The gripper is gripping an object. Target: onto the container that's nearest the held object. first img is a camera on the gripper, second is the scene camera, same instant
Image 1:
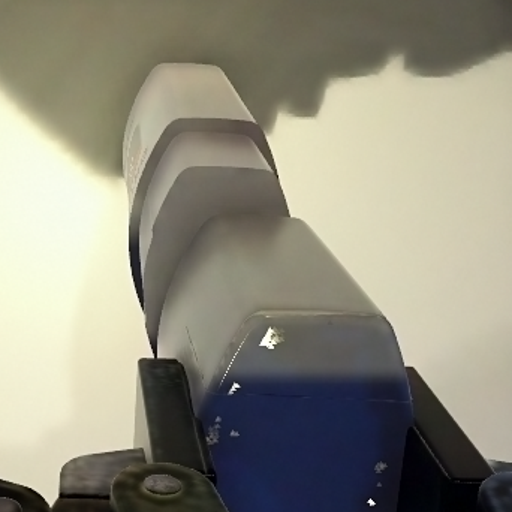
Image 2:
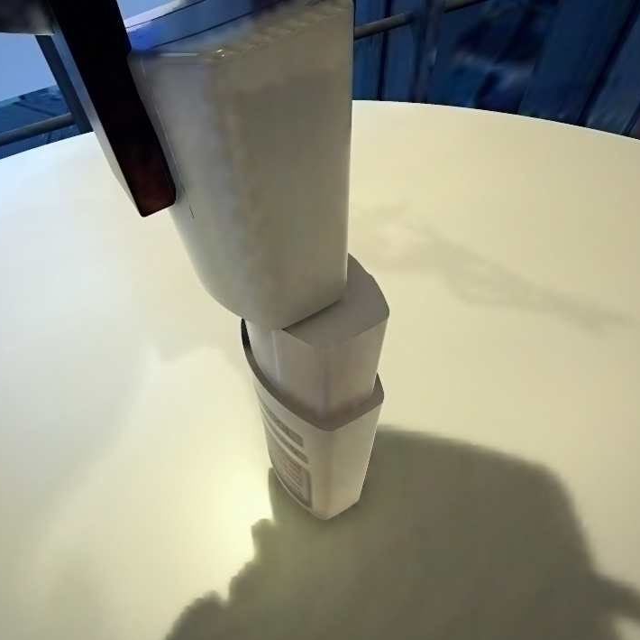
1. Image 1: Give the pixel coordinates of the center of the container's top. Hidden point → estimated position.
(217, 281)

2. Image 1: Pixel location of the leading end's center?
(243, 341)

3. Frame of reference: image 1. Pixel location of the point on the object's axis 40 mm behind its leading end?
(293, 457)

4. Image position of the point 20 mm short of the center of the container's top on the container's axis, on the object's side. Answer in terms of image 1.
(230, 325)

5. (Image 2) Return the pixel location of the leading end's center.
(257, 255)

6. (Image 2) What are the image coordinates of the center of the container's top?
(300, 275)

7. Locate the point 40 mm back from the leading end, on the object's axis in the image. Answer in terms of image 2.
(213, 47)

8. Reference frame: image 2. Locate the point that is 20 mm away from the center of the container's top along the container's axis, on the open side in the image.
(296, 190)

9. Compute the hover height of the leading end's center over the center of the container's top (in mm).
1.9 mm

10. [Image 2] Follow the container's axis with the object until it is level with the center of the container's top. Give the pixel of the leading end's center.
(258, 261)

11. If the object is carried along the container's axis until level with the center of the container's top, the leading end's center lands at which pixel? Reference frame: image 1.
(242, 337)

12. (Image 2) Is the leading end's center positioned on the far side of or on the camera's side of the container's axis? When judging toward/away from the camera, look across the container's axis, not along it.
far side

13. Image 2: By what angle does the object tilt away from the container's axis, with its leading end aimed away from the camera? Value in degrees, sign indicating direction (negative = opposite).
1

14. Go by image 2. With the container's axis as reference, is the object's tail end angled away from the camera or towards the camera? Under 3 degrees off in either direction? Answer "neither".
neither

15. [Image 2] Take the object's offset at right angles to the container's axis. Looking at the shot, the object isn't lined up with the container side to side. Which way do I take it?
Right

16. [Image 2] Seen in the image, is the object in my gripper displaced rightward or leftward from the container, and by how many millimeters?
Leftward, 9.0 mm

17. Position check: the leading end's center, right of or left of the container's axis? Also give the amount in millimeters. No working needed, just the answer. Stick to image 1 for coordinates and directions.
right, 1.4 mm
